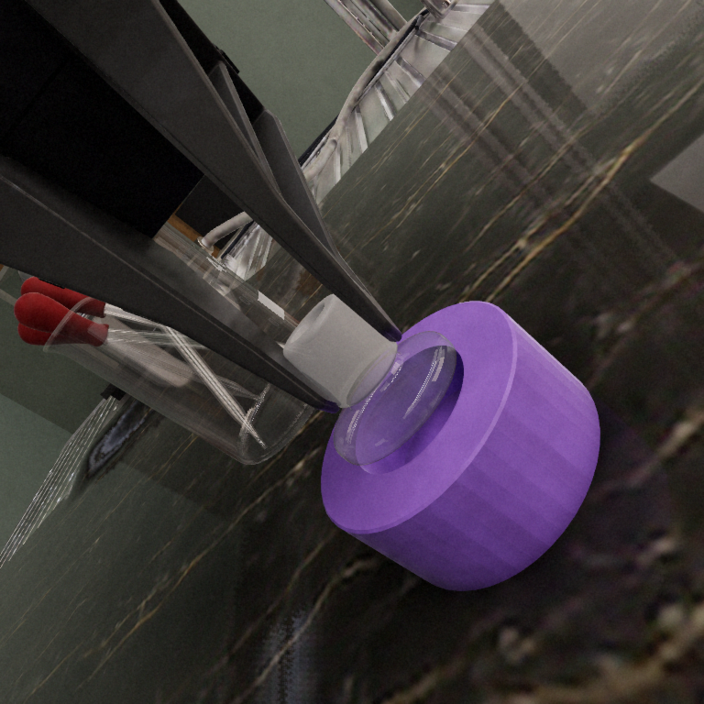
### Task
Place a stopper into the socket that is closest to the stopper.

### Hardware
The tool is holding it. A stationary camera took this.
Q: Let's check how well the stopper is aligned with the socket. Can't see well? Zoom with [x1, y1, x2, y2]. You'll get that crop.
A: [210, 240, 510, 540]
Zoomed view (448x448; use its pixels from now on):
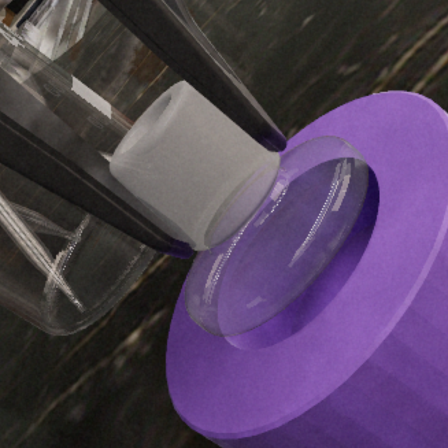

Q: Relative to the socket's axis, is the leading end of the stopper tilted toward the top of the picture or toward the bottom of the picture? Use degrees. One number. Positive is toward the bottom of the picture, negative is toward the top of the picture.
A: 4

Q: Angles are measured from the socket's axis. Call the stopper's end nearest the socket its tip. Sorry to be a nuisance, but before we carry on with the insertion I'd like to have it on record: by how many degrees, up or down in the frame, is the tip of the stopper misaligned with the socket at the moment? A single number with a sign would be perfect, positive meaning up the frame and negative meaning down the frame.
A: -4°

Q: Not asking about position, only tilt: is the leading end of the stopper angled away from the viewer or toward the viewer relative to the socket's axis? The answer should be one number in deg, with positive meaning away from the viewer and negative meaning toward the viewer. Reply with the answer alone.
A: -7

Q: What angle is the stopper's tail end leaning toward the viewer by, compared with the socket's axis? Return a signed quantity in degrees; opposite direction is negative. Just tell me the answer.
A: -7

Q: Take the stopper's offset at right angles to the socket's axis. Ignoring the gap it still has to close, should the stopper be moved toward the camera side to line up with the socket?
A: No

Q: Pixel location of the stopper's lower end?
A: (286, 244)

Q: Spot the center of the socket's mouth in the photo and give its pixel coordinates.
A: (293, 249)

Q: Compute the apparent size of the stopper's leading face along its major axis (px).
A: 232

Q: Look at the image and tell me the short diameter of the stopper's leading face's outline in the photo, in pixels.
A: 88

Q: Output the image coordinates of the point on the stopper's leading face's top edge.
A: (360, 156)

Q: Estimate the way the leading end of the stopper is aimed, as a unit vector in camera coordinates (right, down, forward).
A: [0.73, 0.63, 0.25]

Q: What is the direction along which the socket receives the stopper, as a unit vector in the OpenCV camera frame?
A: [0.74, 0.57, 0.37]

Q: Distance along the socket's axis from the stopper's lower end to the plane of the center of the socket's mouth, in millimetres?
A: 5.2 mm

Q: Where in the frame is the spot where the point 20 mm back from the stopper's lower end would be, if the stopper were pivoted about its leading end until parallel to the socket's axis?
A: (194, 175)

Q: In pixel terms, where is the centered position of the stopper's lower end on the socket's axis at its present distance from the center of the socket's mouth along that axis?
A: (271, 233)

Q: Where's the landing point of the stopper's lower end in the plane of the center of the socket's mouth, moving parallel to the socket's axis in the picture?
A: (308, 261)
